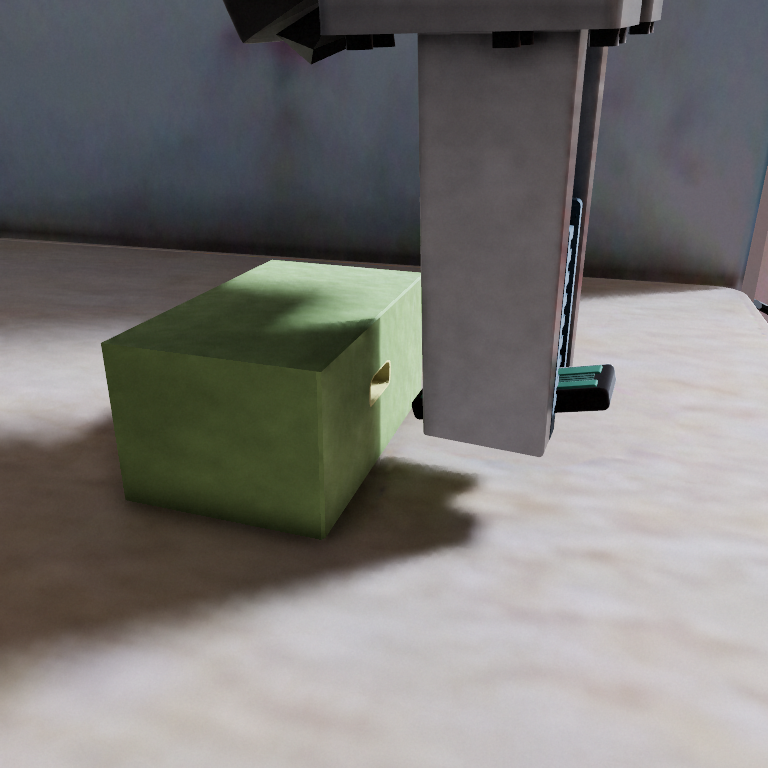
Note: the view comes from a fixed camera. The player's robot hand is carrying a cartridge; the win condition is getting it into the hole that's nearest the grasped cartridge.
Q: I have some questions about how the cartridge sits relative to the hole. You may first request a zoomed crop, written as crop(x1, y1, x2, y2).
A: crop(350, 230, 680, 560)
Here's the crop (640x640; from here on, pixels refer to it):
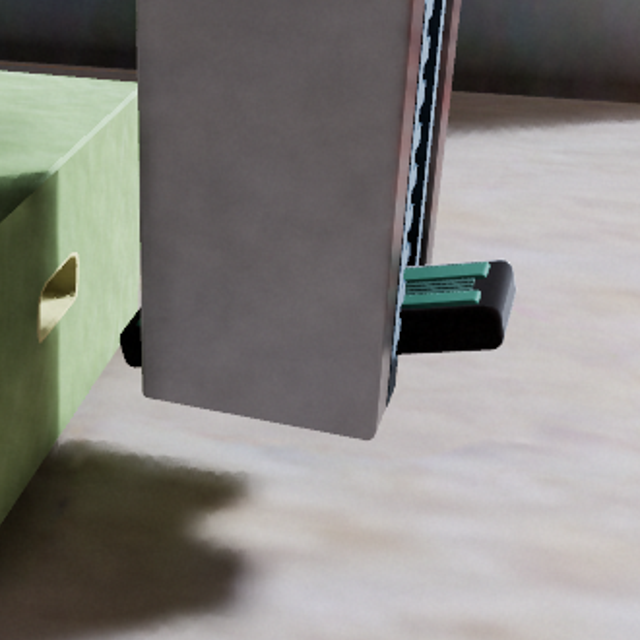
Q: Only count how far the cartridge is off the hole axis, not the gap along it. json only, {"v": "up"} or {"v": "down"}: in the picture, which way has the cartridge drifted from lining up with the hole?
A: {"v": "down"}
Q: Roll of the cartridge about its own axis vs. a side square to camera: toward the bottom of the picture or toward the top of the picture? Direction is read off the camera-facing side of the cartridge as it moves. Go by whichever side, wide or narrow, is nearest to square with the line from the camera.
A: Down
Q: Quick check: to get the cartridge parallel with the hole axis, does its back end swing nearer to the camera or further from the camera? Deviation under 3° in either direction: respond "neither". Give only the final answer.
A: Further
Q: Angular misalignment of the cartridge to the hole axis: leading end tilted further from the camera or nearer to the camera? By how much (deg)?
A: Further, 12°
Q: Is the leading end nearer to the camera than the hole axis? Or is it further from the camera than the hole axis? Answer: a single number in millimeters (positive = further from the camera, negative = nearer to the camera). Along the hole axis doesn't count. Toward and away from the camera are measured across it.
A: 0.9
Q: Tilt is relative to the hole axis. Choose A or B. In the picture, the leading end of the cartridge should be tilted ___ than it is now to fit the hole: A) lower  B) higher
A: B
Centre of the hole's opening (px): x=59, y=293
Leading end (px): x=138, y=326
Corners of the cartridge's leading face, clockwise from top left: x=152, y=283, x=161, y=318, x=123, y=372, x=113, y=335
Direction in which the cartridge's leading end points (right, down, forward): [-0.89, 0.07, 0.46]
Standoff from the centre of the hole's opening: 9.4 mm
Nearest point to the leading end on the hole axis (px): x=139, y=304
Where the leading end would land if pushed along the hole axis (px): x=58, y=315
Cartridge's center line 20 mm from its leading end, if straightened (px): x=318, y=351
